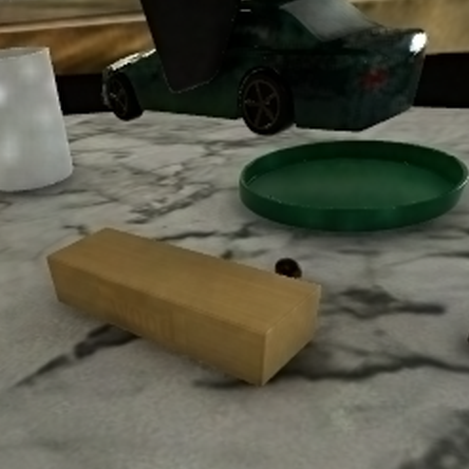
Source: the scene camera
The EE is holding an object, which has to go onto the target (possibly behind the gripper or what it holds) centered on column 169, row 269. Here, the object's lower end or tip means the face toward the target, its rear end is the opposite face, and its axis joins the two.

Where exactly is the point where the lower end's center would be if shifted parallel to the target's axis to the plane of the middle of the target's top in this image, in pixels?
[220, 251]
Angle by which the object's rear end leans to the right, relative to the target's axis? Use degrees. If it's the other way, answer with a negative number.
-1
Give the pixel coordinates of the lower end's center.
[220, 115]
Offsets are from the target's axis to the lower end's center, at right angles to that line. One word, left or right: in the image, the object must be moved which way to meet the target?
left
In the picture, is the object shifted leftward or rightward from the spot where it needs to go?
It's shifted rightward.
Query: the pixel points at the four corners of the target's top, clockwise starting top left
[43, 256], [106, 225], [324, 284], [265, 335]
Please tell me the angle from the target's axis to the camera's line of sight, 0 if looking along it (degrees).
65°
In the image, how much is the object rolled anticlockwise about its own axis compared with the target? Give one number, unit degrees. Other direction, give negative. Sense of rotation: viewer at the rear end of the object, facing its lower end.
-6
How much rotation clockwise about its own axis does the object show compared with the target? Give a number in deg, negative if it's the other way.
6
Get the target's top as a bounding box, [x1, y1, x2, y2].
[43, 225, 324, 335]
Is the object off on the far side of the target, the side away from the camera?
Yes
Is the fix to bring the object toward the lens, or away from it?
Toward the lens, 8.8 mm.
